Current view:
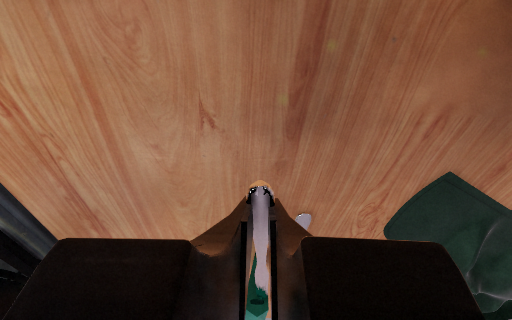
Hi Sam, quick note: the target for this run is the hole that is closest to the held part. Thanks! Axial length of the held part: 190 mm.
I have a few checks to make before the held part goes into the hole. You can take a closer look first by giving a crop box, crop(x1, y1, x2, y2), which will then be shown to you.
crop(210, 220, 310, 320)
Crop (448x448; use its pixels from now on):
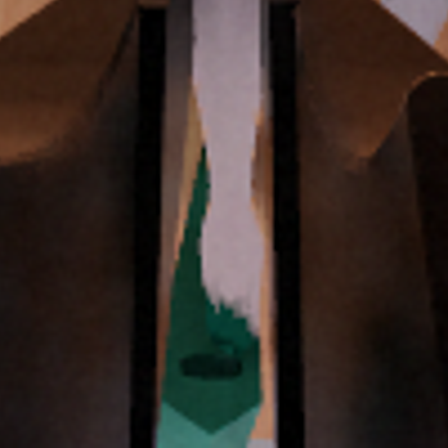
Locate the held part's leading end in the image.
(233, 352)
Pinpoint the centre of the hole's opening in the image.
(211, 366)
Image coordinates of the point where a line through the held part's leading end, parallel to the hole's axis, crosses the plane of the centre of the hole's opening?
(232, 357)
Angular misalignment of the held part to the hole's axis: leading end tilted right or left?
Right
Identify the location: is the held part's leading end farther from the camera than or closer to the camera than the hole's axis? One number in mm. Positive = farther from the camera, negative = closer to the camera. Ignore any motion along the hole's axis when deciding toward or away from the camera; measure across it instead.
3
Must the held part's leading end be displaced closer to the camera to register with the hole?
Yes
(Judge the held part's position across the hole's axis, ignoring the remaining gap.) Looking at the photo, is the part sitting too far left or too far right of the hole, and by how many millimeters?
Too far right, 4 mm
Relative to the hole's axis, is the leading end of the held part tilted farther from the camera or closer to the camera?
Farther
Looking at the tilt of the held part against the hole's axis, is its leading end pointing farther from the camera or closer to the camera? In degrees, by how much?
3 deg farther
